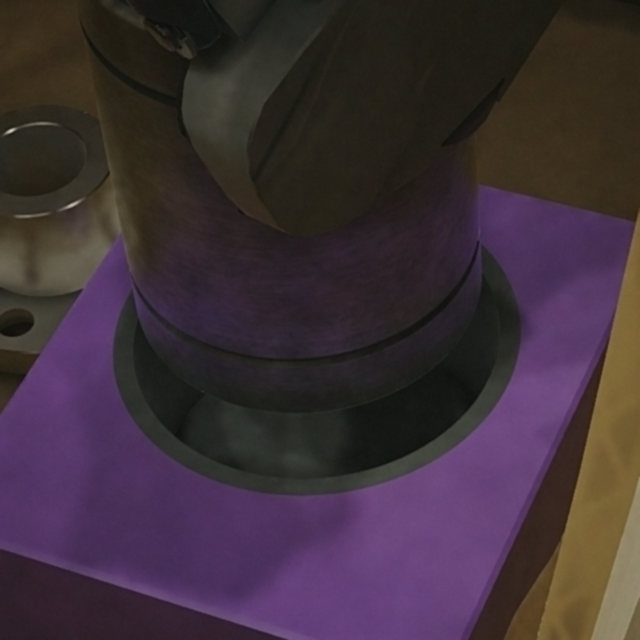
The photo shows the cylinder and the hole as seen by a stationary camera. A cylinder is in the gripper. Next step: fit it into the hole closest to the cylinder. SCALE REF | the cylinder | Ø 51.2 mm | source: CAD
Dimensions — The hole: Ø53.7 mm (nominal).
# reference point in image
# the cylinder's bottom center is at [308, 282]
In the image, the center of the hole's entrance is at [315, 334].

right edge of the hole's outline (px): [498, 311]
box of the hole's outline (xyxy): [133, 204, 498, 477]
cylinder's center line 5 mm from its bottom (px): [305, 259]
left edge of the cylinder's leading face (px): [136, 303]
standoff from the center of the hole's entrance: 2.2 mm
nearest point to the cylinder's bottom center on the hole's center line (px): [314, 324]
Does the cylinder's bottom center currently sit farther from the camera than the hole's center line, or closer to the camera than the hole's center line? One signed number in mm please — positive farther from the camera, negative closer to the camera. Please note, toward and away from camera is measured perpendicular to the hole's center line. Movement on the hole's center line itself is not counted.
+8.4
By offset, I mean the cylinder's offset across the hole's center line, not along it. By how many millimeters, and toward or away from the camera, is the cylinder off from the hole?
8.4 mm away from the camera.
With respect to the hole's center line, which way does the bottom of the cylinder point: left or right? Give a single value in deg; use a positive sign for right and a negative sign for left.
0
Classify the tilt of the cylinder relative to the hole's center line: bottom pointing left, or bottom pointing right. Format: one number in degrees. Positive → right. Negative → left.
0
